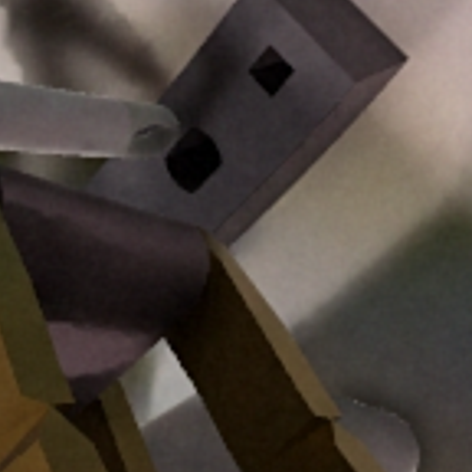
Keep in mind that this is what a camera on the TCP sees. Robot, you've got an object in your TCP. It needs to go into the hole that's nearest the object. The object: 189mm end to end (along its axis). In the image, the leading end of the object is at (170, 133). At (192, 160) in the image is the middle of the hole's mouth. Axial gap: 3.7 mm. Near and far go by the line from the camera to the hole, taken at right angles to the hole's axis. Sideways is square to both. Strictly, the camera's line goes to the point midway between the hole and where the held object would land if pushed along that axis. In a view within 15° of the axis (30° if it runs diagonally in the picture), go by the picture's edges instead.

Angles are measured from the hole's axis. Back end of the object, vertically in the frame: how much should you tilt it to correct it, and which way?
12.9°, down
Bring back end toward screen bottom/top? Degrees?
Toward screen bottom, 12.9°
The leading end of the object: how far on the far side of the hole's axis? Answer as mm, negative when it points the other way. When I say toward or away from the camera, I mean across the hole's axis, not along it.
+1.1
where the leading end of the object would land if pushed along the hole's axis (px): (178, 130)
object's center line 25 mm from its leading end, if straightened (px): (106, 153)
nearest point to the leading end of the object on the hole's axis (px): (184, 163)
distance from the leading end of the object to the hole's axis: 8.5 mm
